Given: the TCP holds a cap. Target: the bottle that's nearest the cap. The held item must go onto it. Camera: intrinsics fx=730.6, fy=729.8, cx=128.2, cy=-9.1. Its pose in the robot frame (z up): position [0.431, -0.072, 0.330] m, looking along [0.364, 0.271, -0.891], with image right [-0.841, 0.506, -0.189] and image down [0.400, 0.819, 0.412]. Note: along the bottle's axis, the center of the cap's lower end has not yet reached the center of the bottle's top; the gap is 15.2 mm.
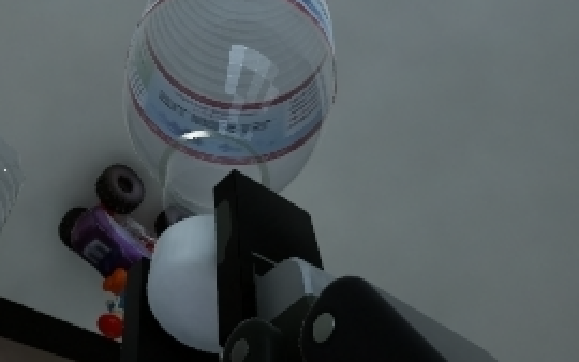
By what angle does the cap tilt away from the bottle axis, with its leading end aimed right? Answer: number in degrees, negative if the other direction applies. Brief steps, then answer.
Leading end at (217, 265)
10 mm back along its center line: (213, 301)
If it were straight, that would be at (213, 302)
The difference has a component of 0.5 px left
At about 4.94 px/mm, that's 0.5 / 4.94 = 0.1 mm
Its tail end leans asin(0.1 / 10) = 1° that way, so its leading end points right
So: 1
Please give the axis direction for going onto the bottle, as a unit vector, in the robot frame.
[0.00, 0.00, -1.00]
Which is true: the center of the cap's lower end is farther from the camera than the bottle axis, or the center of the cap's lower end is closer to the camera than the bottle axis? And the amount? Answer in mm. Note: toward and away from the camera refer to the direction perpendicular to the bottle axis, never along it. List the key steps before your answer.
Leading end at (217, 265), bottle at (209, 206)
Gap along the axis ≈ 15.2 mm
Pushed straight on, it lands at (222, 217)
Its miss has a component of 9.3 px farther from the camera
Scale that way ≈ 3.3 px/mm
Offset = 9.3 / 3.3 = 2.8 mm
So: 2.8 mm farther
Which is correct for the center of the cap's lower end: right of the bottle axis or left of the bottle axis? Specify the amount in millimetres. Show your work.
Leading end at (217, 265), bottle at (209, 206)
Gap along the axis ≈ 15.2 mm
Pushed straight on, it lands at (222, 217)
Its miss has a component of 14.8 px right
Scale that way ≈ 4.3 px/mm
Offset = 14.8 / 4.3 = 3.4 mm
So: 3.4 mm right
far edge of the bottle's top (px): (205, 242)
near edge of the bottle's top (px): (213, 167)
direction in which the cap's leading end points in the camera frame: [0.20, -0.39, 0.90]
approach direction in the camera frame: [0.19, -0.41, 0.89]
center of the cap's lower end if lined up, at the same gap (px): (202, 253)
